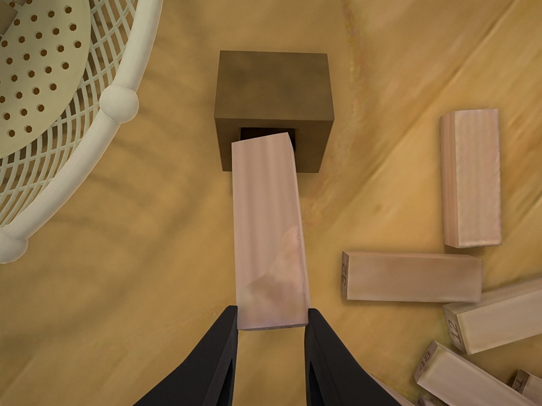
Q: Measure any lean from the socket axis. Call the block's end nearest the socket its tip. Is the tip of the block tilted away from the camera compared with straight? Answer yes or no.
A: no

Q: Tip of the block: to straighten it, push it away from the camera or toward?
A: Away

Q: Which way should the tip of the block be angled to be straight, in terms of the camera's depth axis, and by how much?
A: Away from the camera, 5°

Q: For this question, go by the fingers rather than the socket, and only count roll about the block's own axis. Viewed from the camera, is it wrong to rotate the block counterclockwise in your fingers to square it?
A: Yes

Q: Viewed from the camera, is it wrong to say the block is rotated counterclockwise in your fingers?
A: No

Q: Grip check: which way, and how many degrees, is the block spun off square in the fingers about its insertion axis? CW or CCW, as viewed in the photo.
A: CCW 14°

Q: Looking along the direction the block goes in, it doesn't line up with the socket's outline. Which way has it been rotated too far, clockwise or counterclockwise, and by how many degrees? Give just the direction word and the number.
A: counterclockwise 15

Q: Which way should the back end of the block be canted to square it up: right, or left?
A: It should be canted left.

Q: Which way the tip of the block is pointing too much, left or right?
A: It points too much to the left.

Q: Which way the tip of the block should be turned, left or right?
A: It should be turned to the right.

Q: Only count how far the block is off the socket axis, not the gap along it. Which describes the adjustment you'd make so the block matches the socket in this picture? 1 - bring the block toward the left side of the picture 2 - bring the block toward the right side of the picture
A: 2

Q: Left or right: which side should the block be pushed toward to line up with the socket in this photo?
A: right

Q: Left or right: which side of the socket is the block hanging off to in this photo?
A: left
